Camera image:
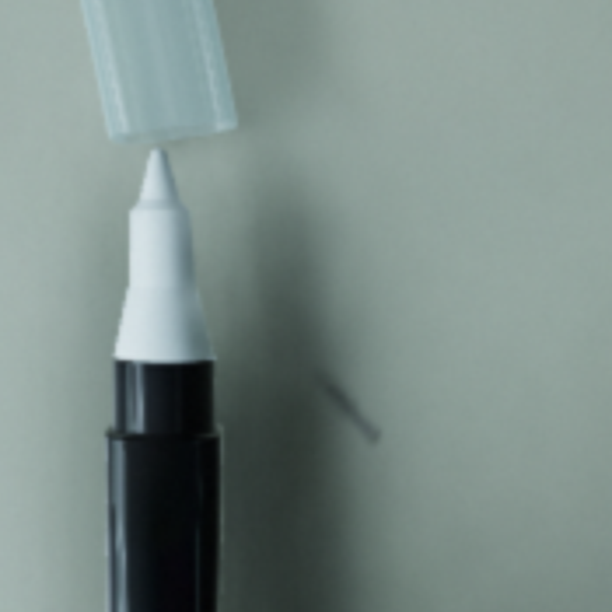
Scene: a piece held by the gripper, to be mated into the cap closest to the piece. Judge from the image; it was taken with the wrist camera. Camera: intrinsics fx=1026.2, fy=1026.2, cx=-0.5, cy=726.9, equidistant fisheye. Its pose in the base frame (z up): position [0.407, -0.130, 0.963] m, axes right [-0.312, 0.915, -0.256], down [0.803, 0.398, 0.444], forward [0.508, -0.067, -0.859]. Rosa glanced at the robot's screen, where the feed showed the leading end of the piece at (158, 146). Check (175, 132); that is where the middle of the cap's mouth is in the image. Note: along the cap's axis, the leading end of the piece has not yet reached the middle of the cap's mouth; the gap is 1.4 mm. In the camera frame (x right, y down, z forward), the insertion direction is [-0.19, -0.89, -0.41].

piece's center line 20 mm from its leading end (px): (164, 388)
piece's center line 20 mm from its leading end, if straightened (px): (199, 386)
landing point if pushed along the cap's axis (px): (155, 130)
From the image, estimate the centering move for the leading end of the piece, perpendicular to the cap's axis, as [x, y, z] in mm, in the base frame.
[-0.7, 1.1, -3.7]
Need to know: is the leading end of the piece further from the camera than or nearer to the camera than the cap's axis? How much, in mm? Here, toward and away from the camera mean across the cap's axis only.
Unclear from this view: somewhere between 9.0 mm nearer and 3.0 mm further. I'd look again from closer, or from another side.
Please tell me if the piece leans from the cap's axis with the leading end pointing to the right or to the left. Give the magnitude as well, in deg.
right, 8.1°
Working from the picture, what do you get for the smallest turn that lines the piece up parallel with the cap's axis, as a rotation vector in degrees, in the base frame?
[0, 1, 8]
